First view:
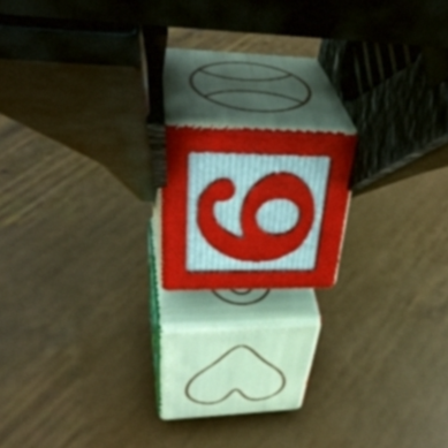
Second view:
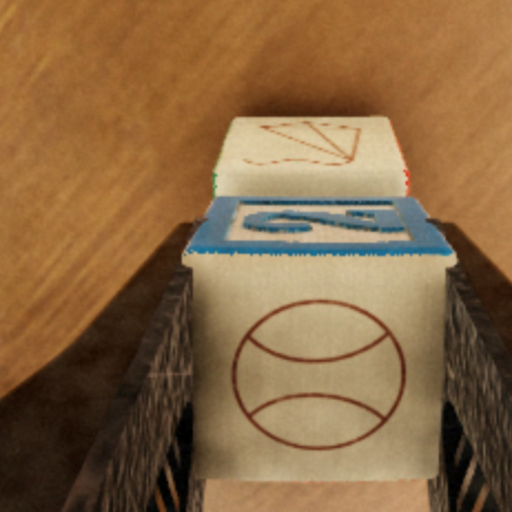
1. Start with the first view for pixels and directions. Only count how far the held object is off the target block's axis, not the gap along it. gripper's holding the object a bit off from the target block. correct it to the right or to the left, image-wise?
to the left

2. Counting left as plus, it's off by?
-1 mm

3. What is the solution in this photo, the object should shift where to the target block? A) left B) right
A

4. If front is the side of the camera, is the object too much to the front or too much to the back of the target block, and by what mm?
Too much to the front, 2 mm.

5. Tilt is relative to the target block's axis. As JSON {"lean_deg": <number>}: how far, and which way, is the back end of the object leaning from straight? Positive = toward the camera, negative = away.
{"lean_deg": -10}
